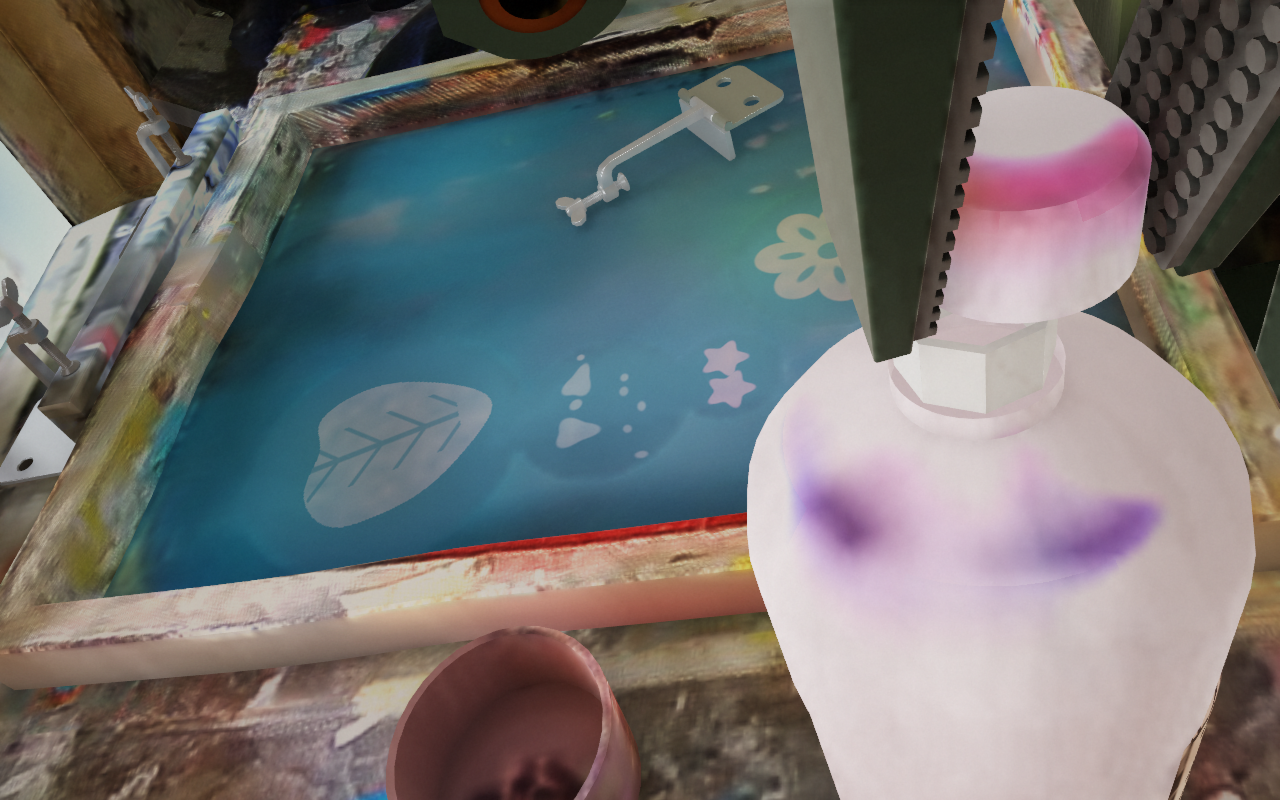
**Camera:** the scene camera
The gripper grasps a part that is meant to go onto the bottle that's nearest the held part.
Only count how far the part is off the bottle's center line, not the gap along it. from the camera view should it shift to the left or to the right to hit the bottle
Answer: to the left
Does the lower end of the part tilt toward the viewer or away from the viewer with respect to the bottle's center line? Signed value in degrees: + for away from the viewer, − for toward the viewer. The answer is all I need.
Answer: 0
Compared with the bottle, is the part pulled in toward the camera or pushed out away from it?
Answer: Pulled in
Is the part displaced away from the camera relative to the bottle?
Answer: No
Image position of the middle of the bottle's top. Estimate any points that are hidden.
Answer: (972,294)
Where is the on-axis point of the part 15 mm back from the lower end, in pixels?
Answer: (1018,150)
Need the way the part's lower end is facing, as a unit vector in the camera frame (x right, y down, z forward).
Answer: [0.26, 0.65, 0.72]
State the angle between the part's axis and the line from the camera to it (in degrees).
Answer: 48 deg
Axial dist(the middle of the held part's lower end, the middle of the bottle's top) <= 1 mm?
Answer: No
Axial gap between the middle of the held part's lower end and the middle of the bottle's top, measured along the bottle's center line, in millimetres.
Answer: 10.6 mm
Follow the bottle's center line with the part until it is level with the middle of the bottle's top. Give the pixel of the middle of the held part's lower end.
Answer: (1014,308)
